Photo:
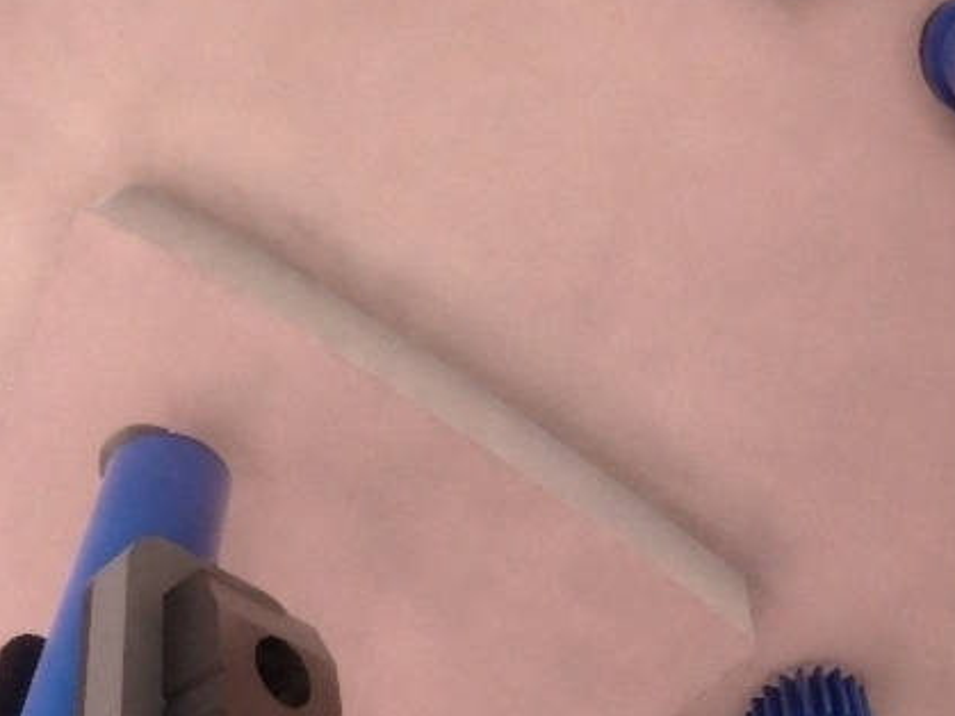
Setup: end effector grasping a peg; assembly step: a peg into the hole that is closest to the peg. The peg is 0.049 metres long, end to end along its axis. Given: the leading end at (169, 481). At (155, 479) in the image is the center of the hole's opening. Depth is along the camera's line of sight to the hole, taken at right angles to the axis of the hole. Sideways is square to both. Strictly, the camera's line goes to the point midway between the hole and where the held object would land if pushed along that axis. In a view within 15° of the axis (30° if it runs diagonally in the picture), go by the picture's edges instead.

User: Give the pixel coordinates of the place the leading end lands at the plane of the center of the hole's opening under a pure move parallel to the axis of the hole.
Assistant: (194, 446)

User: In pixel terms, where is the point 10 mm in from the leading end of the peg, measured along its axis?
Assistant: (155, 534)

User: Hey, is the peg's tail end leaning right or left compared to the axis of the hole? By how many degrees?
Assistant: right, 13°

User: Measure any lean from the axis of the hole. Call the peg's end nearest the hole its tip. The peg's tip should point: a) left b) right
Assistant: b

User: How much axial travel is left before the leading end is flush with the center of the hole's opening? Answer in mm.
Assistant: 8.8 mm

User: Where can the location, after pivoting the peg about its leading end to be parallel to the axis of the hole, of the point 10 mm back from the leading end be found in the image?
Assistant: (138, 527)

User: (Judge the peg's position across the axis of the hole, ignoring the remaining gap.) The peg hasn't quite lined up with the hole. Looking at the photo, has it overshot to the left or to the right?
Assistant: It has overshot to the right.

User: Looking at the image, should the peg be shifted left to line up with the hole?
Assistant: Yes

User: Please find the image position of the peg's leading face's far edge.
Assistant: (141, 521)

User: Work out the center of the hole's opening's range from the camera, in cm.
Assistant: 12.5 cm

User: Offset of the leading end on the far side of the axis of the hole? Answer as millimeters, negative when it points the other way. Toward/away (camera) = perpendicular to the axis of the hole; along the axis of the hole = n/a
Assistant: -8.5

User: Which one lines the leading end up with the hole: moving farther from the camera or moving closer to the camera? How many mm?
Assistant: farther, 8.5 mm
